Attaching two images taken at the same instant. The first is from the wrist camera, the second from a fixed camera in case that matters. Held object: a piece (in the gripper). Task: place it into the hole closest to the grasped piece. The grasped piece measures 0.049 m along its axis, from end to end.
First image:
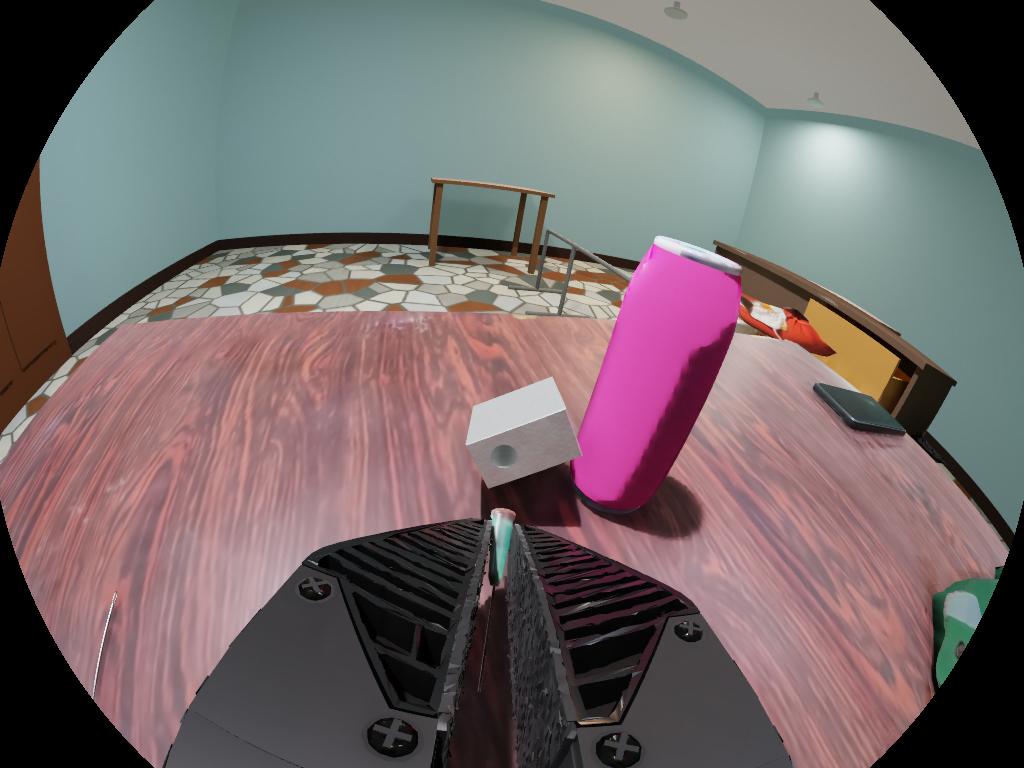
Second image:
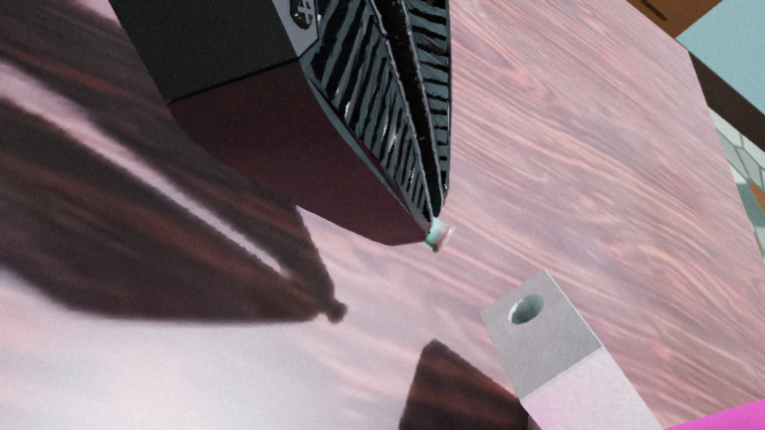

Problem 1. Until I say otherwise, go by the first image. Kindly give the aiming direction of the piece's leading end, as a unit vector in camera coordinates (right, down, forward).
[0.10, -0.68, 0.73]

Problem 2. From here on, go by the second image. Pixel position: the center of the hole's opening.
(526, 309)

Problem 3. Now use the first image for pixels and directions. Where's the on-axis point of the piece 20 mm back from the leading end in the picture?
(494, 581)

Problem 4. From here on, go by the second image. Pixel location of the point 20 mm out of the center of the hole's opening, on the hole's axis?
(475, 242)

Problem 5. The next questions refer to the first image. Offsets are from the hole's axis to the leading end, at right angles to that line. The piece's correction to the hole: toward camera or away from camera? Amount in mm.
Toward camera, 5.4 mm.

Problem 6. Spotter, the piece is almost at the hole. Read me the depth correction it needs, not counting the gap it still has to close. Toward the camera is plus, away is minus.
+5.4 mm

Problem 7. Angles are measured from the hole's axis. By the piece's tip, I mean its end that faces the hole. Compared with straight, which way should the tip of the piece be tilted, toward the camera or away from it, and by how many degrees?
Away from the camera, 25°

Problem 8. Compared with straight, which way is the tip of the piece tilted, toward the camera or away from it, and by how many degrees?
Toward the camera, 25°

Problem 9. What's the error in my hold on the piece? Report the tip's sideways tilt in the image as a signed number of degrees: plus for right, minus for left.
7°

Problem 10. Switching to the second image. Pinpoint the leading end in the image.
(446, 241)

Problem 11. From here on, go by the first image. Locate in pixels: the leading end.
(503, 513)

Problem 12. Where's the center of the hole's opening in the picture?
(504, 456)

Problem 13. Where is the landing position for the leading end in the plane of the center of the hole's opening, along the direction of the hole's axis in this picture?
(503, 470)

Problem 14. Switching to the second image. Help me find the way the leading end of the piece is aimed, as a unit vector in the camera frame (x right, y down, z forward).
[0.83, 0.55, -0.01]

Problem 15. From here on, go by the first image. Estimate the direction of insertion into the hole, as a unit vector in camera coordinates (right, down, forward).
[-0.02, -0.31, 0.95]

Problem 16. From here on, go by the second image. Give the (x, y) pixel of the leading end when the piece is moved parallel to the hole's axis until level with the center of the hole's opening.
(504, 316)
